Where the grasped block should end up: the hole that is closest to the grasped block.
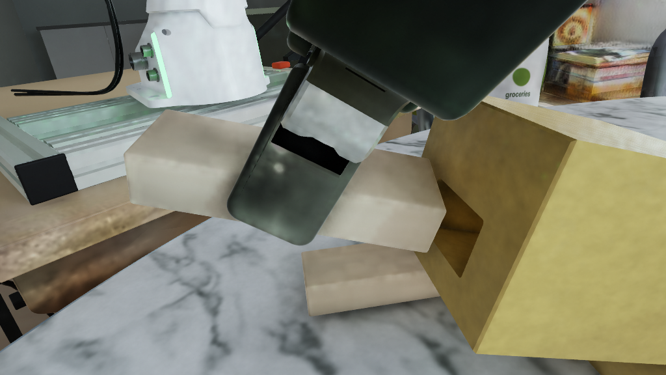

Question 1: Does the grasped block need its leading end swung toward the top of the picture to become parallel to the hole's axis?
Yes
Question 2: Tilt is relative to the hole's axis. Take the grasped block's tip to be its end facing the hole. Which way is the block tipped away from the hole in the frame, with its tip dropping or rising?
dropping
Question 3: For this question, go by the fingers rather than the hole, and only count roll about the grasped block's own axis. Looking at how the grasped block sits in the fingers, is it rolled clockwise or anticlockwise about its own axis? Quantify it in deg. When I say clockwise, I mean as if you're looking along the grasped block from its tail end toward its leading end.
Clockwise, 11 degrees
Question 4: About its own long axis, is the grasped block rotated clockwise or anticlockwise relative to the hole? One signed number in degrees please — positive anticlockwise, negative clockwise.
-13
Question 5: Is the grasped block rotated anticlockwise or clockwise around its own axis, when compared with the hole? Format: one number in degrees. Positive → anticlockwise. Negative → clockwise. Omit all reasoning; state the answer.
-13
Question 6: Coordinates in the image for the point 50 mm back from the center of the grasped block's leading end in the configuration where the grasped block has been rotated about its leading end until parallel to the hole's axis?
(244, 176)
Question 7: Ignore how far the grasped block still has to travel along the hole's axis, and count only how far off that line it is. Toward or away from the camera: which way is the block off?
Away from the camera
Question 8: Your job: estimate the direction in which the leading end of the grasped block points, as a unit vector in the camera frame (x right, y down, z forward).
[0.98, 0.18, 0.08]
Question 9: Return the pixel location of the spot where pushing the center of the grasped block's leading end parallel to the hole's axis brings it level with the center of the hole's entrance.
(438, 204)
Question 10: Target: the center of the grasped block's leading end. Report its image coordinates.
(428, 203)
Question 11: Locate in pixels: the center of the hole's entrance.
(448, 223)
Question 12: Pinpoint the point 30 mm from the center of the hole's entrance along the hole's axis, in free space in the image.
(336, 208)
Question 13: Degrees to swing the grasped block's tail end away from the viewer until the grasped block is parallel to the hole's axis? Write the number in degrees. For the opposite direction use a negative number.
-8
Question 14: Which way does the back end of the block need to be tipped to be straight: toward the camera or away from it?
The back end needs to be tipped toward the camera.
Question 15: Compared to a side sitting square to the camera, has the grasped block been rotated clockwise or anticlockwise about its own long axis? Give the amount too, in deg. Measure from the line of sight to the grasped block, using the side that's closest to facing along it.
Clockwise, 35 degrees
